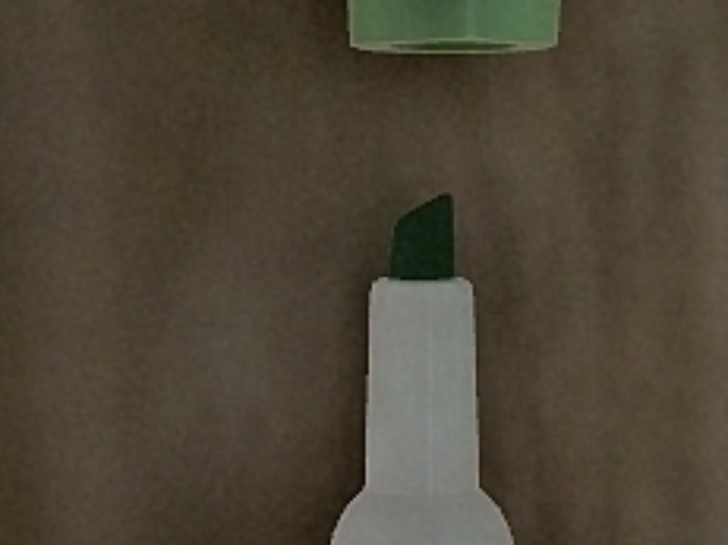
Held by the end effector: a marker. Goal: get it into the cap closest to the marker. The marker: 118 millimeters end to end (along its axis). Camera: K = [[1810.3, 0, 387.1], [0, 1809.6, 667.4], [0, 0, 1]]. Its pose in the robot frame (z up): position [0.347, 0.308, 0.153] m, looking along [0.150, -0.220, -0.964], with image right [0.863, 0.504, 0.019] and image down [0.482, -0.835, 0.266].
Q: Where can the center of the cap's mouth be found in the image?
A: (453, 46)
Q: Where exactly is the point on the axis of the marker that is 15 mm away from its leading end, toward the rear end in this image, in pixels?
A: (432, 388)
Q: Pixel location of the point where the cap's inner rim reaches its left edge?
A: (389, 46)
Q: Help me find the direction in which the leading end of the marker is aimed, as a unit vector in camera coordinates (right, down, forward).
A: [-0.01, -0.97, -0.25]
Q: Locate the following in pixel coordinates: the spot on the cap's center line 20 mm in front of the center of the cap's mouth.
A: (451, 315)
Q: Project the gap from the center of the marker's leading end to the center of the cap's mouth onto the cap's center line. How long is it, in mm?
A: 10.7 mm
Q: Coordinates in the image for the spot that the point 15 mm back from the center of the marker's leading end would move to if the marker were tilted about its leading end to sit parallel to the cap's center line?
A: (431, 388)
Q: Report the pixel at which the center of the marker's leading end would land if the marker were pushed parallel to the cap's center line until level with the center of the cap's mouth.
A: (433, 46)
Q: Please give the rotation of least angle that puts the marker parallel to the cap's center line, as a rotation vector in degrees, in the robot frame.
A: [0, 0, 0]
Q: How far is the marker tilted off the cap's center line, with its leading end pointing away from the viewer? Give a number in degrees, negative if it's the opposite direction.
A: 1
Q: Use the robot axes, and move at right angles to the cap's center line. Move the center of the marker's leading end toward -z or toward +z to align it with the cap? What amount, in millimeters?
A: Hard to tell from this view: probably between 7.0 mm -z and 4.0 mm +z. A closer look or another angle would help.
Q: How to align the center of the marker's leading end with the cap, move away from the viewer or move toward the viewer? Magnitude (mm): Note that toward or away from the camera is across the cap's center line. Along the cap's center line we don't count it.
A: Can't tell exactly from this view: probably between 9.0 mm toward and 5.0 mm away. A closer look or another angle would help.
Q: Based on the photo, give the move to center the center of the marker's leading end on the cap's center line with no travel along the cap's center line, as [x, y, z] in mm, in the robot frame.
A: [1.3, 0.8, 0.3]
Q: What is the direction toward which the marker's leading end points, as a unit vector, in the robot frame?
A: [-0.51, 0.86, -0.01]
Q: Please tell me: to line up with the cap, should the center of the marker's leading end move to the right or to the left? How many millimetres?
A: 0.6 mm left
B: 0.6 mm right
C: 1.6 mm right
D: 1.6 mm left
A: C
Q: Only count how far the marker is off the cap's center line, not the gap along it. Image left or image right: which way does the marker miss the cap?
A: Image left
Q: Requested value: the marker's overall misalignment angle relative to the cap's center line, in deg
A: 1
